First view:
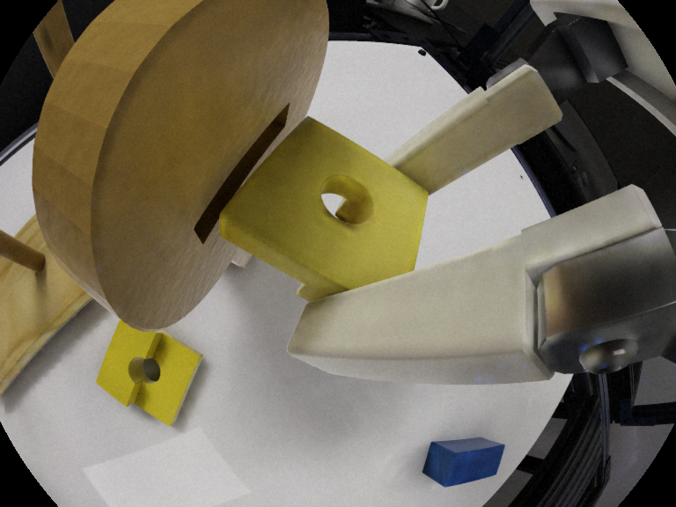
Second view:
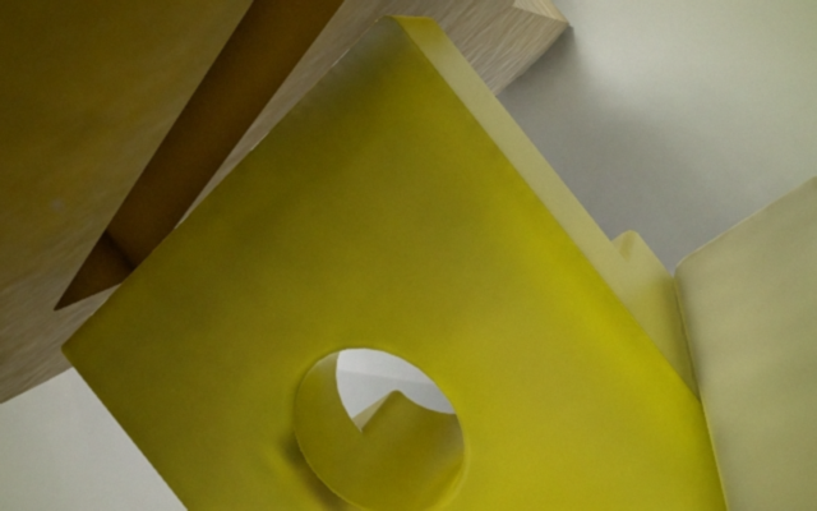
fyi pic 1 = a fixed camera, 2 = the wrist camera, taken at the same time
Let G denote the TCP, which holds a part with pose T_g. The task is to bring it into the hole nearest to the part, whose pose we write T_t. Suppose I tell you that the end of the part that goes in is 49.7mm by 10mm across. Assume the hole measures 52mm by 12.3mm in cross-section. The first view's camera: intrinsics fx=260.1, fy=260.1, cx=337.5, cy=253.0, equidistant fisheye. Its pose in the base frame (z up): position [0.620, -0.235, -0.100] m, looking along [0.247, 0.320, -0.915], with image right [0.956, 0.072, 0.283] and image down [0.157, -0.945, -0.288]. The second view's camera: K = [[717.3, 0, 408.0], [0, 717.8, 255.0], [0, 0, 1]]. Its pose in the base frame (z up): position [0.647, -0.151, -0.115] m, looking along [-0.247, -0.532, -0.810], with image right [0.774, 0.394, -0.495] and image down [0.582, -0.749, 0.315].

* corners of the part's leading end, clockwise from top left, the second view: (386, 8), (430, 11), (124, 316), (55, 350)
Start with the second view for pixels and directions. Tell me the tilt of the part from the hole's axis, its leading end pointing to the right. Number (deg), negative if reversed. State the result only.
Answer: -1
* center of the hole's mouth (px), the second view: (191, 159)
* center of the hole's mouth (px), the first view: (247, 164)
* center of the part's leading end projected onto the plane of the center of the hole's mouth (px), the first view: (250, 156)
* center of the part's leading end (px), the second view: (224, 198)
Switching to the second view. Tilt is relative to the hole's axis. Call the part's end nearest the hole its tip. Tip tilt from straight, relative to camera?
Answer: 4° toward the camera.
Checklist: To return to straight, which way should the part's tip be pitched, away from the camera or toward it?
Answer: The tip should be pitched 4° away from the camera.
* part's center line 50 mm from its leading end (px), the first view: (408, 248)
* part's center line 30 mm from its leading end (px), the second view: (423, 447)
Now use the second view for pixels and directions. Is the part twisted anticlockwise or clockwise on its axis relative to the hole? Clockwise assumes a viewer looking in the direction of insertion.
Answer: clockwise
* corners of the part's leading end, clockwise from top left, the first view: (308, 114), (299, 135), (217, 235), (217, 215)
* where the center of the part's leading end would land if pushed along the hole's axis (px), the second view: (187, 149)
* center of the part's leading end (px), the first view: (267, 164)
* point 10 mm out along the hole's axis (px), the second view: (252, 239)
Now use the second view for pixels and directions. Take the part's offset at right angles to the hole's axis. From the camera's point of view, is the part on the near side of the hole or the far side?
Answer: The near side.
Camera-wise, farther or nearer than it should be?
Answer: Nearer
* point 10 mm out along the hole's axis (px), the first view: (276, 178)
